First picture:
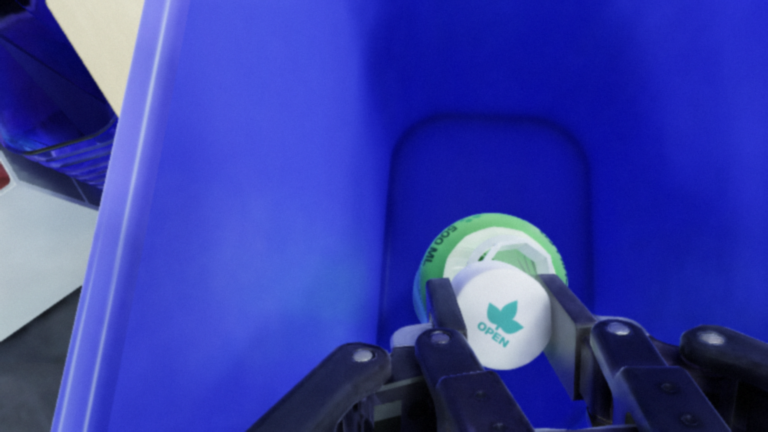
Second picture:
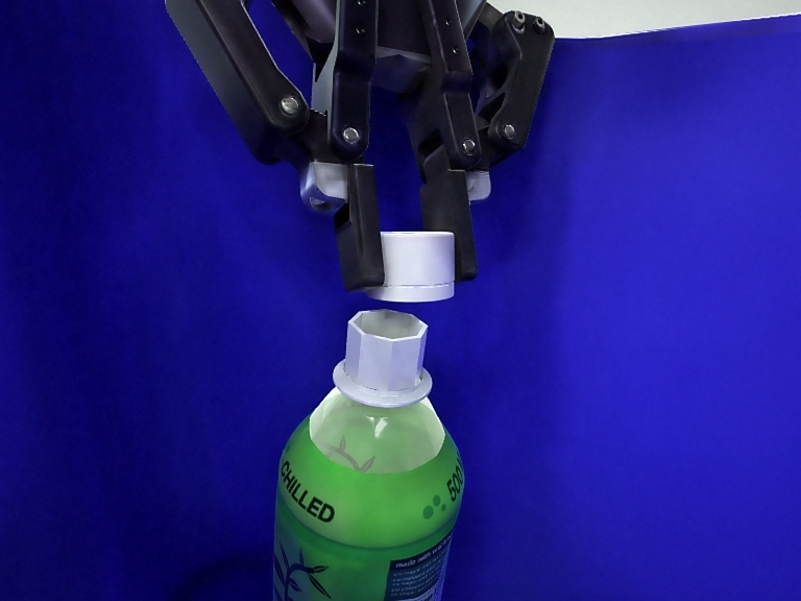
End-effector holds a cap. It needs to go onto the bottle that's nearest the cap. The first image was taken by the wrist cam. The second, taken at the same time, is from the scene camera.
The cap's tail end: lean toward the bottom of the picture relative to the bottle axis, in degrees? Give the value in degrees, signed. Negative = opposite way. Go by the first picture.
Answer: 12
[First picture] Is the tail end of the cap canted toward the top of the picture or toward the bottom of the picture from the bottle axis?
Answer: down
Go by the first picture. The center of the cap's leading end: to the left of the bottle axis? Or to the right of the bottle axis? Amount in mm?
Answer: left, 11 mm
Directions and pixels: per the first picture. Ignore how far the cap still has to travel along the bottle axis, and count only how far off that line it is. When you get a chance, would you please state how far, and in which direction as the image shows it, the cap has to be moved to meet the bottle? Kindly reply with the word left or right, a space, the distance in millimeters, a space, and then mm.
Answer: right 11 mm
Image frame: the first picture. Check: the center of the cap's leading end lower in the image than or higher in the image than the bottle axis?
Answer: lower
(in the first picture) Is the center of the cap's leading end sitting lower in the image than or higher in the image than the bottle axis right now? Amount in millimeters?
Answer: lower, 11 mm
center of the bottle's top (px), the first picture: [519, 273]
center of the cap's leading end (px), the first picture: [489, 305]
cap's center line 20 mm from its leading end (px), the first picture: [502, 318]
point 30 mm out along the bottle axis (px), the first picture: [541, 264]
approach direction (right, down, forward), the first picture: [0.04, 0.19, 0.98]
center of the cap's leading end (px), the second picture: [409, 294]
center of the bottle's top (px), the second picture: [388, 323]
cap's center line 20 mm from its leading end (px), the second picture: [409, 234]
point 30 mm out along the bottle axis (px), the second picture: [399, 228]
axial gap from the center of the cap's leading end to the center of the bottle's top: 5 mm
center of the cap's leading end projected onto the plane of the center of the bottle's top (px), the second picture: [407, 309]
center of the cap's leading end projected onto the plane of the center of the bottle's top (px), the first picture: [486, 306]
